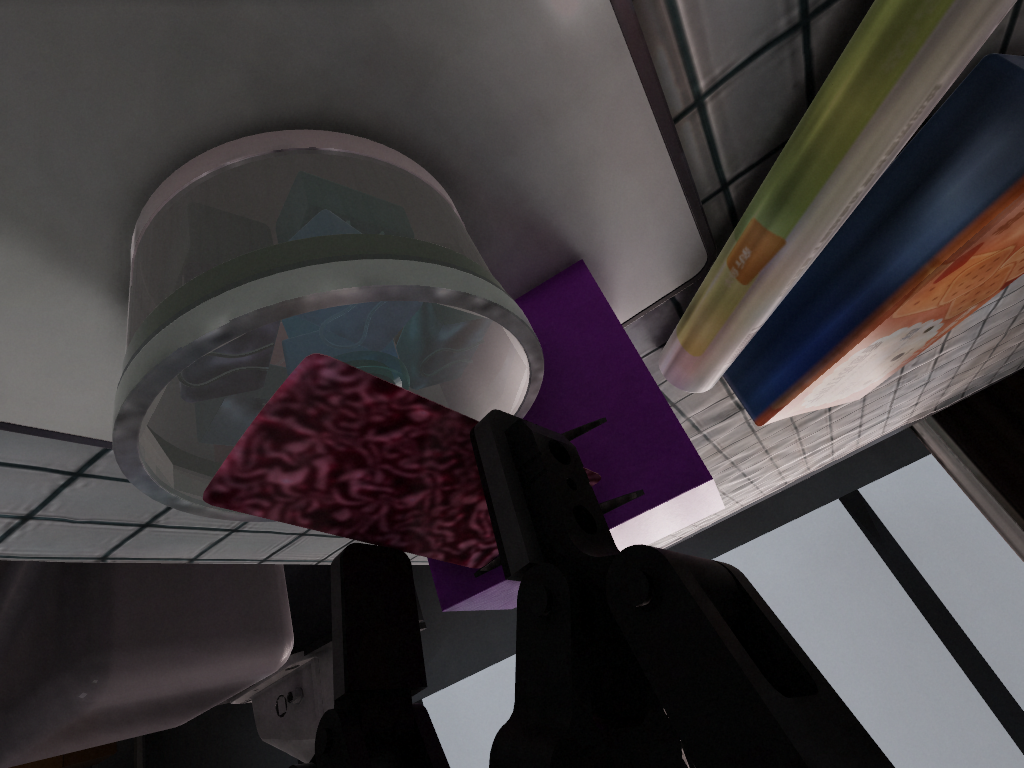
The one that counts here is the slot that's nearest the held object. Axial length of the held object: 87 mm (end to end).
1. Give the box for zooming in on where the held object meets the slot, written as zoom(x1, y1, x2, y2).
zoom(150, 170, 720, 740)
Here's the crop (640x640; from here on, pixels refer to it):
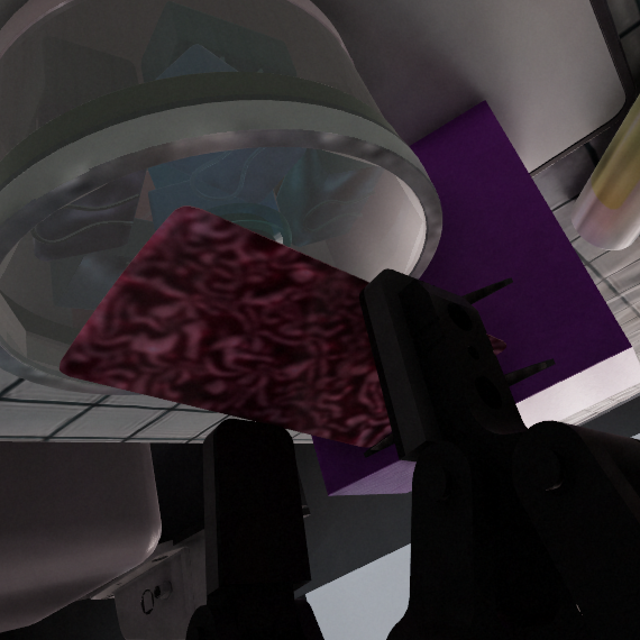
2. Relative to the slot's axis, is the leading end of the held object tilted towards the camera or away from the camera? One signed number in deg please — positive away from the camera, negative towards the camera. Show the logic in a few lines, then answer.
If it were straight, the held object would be seen about 22° from end-on
It's seen about 48° from end-on
Its rear end leans 48 - 22 = 26° away from the camera, so its leading end points towards the camera
Answer: -26
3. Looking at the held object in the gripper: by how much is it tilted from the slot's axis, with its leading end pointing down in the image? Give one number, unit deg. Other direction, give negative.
0
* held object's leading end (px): (435, 398)
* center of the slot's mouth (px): (453, 404)
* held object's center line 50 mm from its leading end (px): (277, 344)
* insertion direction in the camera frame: [0.40, 0.34, 0.85]
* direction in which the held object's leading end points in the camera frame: [0.74, 0.39, 0.55]
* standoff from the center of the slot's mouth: 13.7 mm
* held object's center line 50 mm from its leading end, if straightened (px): (345, 368)
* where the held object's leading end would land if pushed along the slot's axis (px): (452, 404)
